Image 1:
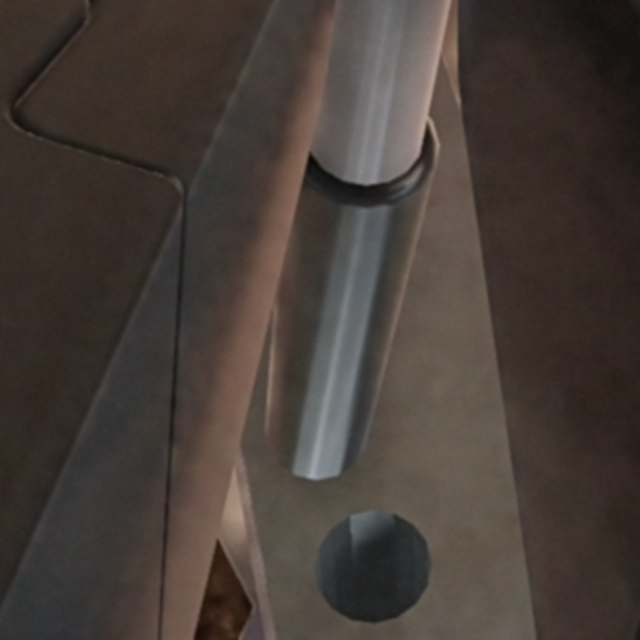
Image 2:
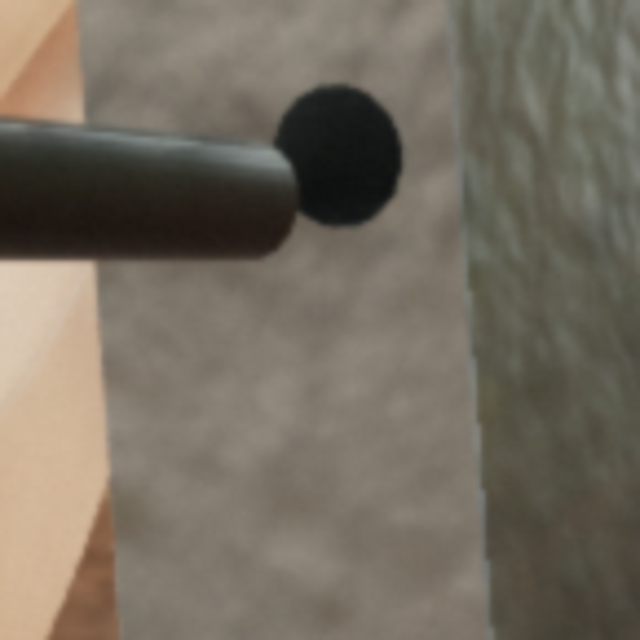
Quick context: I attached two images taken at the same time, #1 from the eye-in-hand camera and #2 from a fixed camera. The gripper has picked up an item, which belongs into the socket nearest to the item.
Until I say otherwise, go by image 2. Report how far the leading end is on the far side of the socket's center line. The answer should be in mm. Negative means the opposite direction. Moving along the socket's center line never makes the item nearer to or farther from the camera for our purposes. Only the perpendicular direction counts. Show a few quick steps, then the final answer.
Image 2: leading end at (259, 201), socket at (337, 156)
Image 1: leading end at (315, 437), socket at (373, 565)
Let g be the gap along the axis, d the offset away from image 2's camera, and s the offset downward in image 2
s ≈ 2.2 mm
In image 2 it looks 5.8 mm out along the axis: 0.45 g + 0.89 d = 5.8
In image 1 it looks -4.2 mm across the axis (right is positive): 0.96 d - 0.29 s = -4.2
Solving: g = 20.2 mm, d = -3.7 mm
=> -3.7
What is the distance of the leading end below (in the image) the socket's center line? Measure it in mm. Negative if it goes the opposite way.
2.2
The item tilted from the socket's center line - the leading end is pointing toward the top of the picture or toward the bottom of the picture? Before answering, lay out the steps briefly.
Leading end at (259, 201)
30 mm back along its center line: (6, 188)
If it were straight, that would be at (46, 239)
The difference has a component of 57.4 px toward the top of the picture
At about 15.47 px/mm, that's 57.4 / 15.47 = 3.7 mm
Its rear end leans asin(3.7 / 30) = 7° that way, so its leading end points toward the bottom of the picture
=> Down
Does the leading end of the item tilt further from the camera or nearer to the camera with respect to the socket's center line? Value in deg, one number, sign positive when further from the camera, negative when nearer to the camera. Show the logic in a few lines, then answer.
Leading end at (259, 201)
30 mm back along its center line: (6, 188)
If it were straight, that would be at (46, 239)
The difference has a component of 32.8 px further from the camera
At about 13.41 px/mm, that's 32.8 / 13.41 = 2.4 mm
Its rear end leans asin(2.4 / 30) = 5° that way, so its leading end points nearer to the camera
=> -5
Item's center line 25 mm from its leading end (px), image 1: (341, 281)
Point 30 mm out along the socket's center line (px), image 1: (364, 377)
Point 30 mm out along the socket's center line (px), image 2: (138, 190)
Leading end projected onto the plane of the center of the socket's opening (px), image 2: (389, 177)
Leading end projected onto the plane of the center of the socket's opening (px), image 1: (325, 558)
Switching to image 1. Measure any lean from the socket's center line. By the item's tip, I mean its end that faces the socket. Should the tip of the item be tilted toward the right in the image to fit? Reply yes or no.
yes
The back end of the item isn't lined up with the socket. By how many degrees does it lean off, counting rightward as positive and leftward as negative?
+6°
